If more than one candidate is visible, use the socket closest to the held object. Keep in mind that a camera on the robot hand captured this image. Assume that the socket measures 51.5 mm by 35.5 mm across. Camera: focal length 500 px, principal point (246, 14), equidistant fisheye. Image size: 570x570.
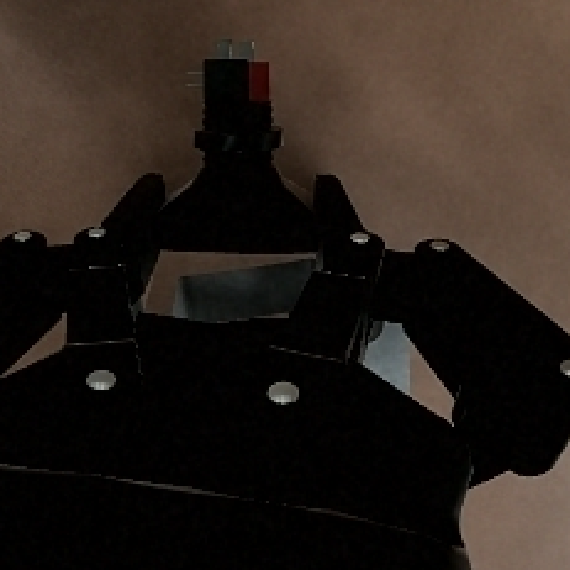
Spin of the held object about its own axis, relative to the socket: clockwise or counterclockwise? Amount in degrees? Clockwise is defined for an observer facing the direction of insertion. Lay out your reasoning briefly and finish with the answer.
Across its leading end, its midline runs from (163, 232) to (315, 235)
Matched to the socket, that would run from (162, 235) to (315, 232)
So it's rolled about 5° clockwise
Final answer: Clockwise, 5°
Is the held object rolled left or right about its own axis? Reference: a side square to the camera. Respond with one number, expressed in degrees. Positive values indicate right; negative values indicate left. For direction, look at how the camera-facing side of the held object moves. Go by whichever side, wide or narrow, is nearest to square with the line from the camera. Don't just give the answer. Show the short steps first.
Across its leading end, its midline runs from (163, 232) to (315, 235)
Square to the camera, that would run from (162, 234) to (315, 233)
So it's rolled about 4° left
Final answer: -4
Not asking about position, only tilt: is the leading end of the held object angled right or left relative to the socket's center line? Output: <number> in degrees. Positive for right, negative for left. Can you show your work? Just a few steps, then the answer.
Leading end at (239, 235)
50 mm back along its center line: (237, 86)
If it were straight, that would be at (215, 88)
The difference has a component of 22.5 px right
At about 3.17 px/mm, that's 22.5 / 3.17 = 7.1 mm
Its rear end leans asin(7.1 / 50) = 8° that way, so its leading end points left
Final answer: -8
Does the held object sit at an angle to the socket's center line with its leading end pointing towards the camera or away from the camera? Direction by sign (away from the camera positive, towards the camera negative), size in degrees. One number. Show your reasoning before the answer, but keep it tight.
If it were straight, the held object would be seen about 67° from end-on
It's seen about 71° from end-on
Its rear end leans 71 - 67 = 4° away from the camera, so its leading end points towards the camera
Final answer: -4
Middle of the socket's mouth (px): (248, 291)
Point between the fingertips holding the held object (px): (239, 201)
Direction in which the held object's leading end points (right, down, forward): [0.01, 0.99, -0.11]
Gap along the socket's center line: 21.9 mm
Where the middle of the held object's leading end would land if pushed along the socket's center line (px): (248, 291)
